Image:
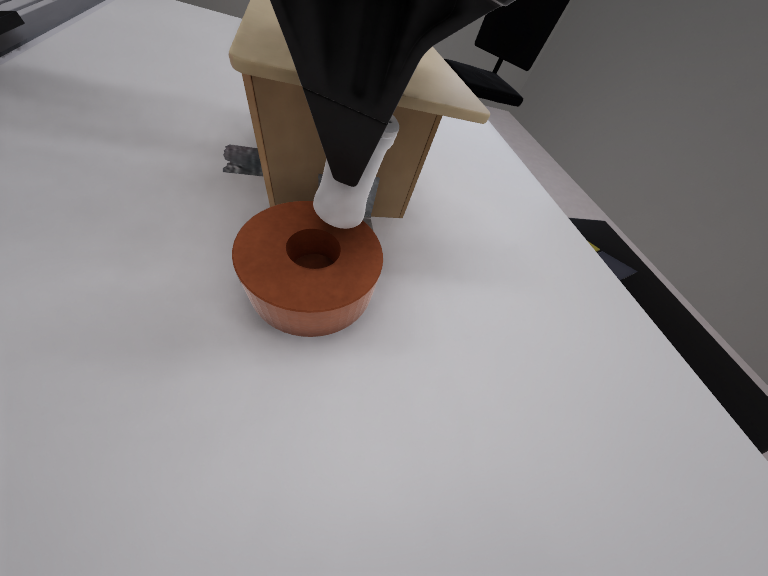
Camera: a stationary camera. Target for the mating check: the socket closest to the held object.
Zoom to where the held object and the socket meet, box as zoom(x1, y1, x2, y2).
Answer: zoom(260, 180, 400, 320)
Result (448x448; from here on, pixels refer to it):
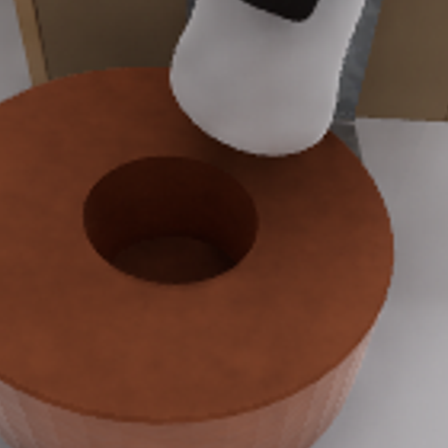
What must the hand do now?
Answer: Tilt the held object's rear end 9 deg left, pivoting on its leading end. Move the held object 14 mm left and 18 mm closer to the camera. Then push it straight in.
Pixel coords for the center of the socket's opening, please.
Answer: (173, 216)
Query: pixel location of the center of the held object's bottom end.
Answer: (251, 100)
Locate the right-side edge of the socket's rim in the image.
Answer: (258, 223)
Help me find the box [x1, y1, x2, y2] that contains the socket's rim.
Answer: [82, 155, 258, 284]
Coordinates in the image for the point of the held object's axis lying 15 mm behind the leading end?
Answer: (271, 34)
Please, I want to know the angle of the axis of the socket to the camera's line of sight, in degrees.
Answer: 41 deg
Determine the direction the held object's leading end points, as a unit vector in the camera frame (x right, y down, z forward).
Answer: [-0.38, 0.51, 0.77]
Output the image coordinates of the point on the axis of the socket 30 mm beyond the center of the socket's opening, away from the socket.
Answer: (170, 88)
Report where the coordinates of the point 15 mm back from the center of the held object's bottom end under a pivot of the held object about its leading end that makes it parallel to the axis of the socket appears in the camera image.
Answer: (257, 31)
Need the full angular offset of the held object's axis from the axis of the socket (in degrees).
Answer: 9 deg
